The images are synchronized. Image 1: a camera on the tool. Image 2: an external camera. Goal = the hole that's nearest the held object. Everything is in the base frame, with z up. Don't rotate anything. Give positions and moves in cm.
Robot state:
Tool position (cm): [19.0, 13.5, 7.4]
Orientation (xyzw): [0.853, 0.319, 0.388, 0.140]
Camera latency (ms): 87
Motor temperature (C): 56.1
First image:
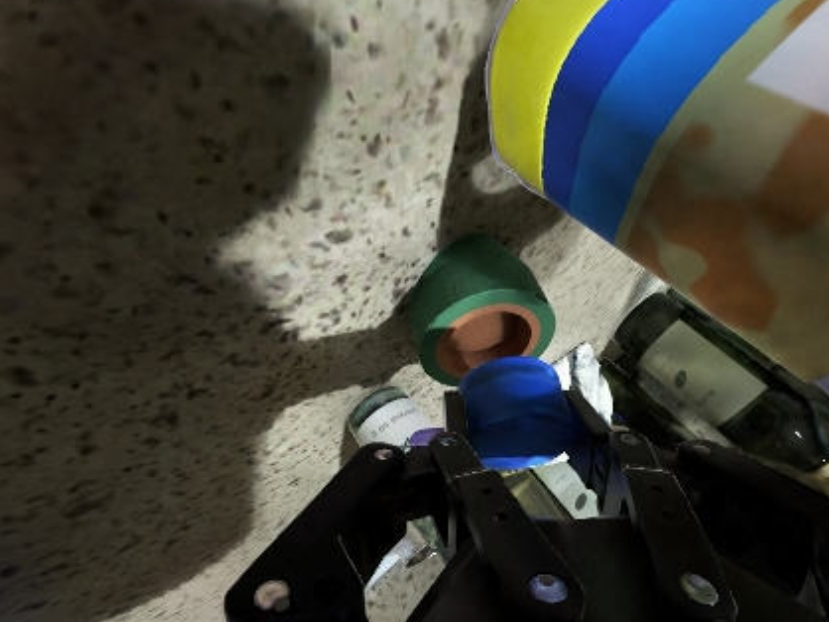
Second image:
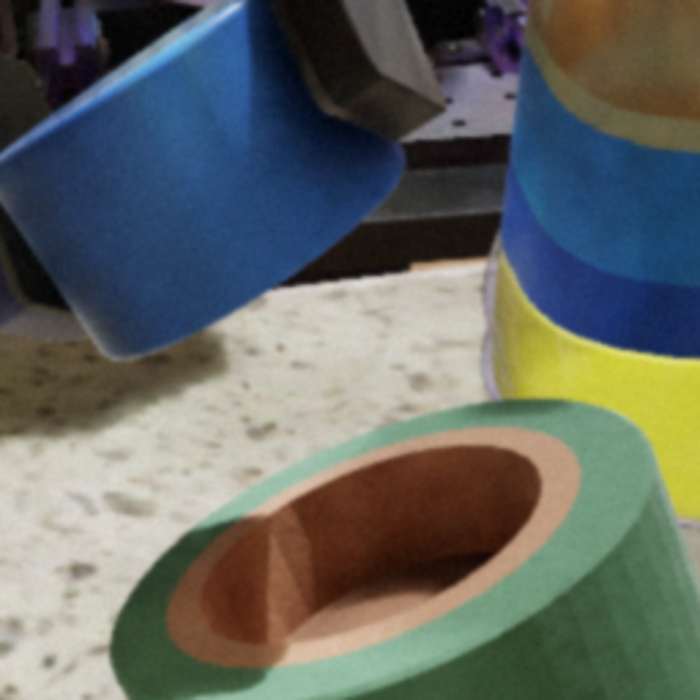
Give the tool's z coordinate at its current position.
7.4 cm

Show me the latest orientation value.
[0.853, 0.319, 0.388, 0.140]
